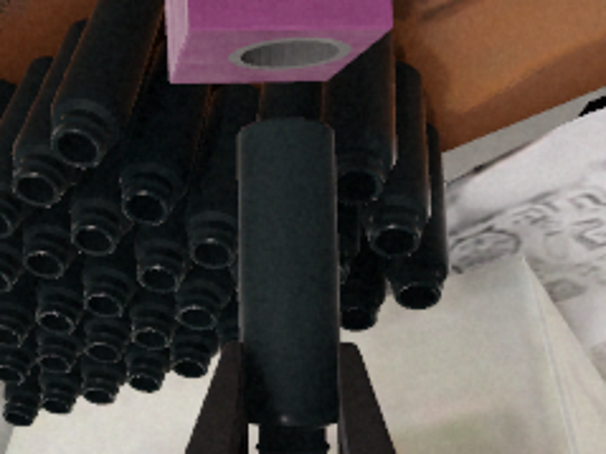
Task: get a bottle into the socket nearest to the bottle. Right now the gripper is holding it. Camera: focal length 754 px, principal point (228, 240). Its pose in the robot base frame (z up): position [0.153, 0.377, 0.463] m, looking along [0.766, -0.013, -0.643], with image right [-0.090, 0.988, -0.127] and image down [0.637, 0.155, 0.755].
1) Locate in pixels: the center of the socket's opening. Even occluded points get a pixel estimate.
(289, 54)

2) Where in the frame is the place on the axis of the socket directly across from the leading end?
(293, 131)

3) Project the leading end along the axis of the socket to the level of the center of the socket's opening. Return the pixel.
(281, 52)

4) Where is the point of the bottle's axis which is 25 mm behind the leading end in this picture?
(288, 258)

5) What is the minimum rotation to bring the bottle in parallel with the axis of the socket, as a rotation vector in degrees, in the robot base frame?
[-3, 8, 0]

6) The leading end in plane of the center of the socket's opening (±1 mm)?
no

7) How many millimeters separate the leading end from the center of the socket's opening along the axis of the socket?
15.2 mm

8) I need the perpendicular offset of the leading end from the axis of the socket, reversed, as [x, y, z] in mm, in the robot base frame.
[1.3, 1.7, -1.6]

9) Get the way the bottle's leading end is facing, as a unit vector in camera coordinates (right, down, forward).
[-0.01, -0.99, 0.15]

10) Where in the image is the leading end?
(285, 130)

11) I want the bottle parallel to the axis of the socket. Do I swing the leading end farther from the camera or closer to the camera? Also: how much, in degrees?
8.0 deg closer

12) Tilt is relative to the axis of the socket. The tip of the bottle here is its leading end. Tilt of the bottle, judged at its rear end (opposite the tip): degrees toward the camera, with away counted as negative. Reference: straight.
8.0°

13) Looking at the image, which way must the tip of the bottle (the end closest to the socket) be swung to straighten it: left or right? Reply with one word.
left

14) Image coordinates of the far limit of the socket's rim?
(289, 66)
